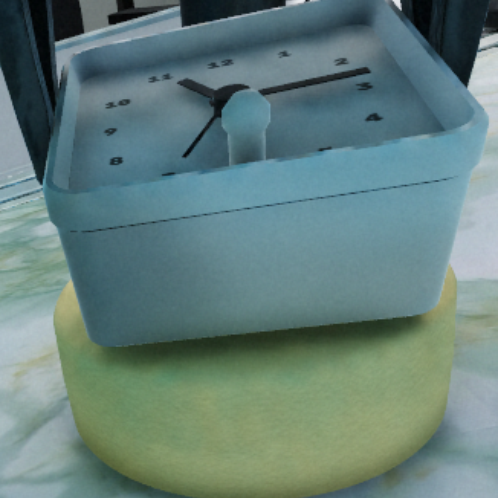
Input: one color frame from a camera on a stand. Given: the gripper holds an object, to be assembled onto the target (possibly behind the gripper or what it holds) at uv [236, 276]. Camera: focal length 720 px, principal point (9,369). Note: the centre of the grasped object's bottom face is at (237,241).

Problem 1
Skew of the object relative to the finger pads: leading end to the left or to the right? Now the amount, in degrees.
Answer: 0°
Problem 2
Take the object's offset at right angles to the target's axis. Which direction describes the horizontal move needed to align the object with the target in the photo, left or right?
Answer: Left
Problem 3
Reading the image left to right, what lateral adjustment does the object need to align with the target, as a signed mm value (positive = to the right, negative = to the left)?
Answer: -0.9 mm
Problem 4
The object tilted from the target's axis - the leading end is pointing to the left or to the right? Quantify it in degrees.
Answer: 1° left
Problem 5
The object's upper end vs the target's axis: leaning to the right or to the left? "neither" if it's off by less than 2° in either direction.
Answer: neither
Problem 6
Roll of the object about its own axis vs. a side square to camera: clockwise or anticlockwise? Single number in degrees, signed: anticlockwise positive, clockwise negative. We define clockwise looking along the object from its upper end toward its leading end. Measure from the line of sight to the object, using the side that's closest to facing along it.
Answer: 5
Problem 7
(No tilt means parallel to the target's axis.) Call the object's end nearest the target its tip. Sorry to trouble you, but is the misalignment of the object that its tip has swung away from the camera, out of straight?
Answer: Yes
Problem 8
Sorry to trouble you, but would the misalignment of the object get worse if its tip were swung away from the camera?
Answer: Yes
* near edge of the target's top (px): (243,376)
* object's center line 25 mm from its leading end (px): (233,153)
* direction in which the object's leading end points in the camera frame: [0.24, 0.72, 0.65]
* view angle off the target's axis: 65°
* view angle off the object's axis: 56°
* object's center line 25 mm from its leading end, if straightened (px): (230,145)
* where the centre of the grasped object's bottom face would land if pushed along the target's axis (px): (240,277)
